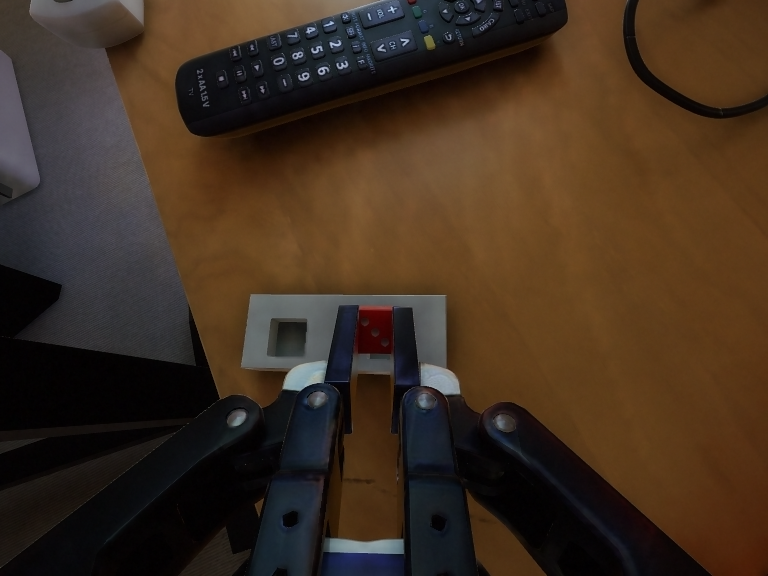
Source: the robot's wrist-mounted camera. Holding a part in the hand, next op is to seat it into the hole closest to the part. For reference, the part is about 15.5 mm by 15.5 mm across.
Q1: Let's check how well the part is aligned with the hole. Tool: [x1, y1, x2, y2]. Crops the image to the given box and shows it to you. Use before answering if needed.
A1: [330, 280, 430, 380]
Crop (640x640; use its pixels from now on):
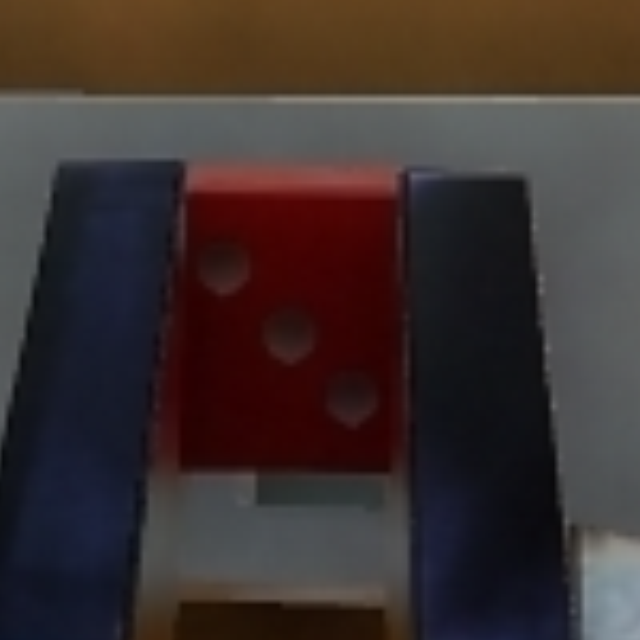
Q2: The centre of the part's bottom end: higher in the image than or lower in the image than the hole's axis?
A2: higher
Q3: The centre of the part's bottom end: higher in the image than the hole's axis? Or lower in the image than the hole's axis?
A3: higher
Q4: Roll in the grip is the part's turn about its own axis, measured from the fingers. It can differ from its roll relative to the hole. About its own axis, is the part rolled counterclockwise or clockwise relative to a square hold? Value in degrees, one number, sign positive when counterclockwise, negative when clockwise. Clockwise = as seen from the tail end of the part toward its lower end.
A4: +0.8
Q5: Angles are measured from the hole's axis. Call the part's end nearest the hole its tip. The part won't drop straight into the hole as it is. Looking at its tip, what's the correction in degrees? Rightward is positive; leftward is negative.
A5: +6.2°
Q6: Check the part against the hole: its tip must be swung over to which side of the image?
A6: Right
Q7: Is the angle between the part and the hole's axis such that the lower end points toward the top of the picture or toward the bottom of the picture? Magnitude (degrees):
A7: 16.8° up
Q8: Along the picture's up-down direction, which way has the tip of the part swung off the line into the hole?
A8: Upward
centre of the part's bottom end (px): [295, 296]
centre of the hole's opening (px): [365, 378]
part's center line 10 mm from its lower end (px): [290, 317]
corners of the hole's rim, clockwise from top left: [244, 250], [495, 253], [490, 511], [232, 505]
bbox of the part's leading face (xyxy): [164, 165, 426, 427]
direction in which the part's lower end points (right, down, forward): [0.01, -0.02, 1.00]
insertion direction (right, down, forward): [0.12, 0.27, 0.96]
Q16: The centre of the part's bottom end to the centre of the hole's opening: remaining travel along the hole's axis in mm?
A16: Hard to tell from nearly end-on: probably 10 to 27 mm. A look from the side would settle it.
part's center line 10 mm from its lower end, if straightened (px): [270, 265]
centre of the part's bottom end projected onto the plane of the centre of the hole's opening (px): [337, 348]
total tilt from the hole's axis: 18.0°
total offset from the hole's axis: 2.8 mm
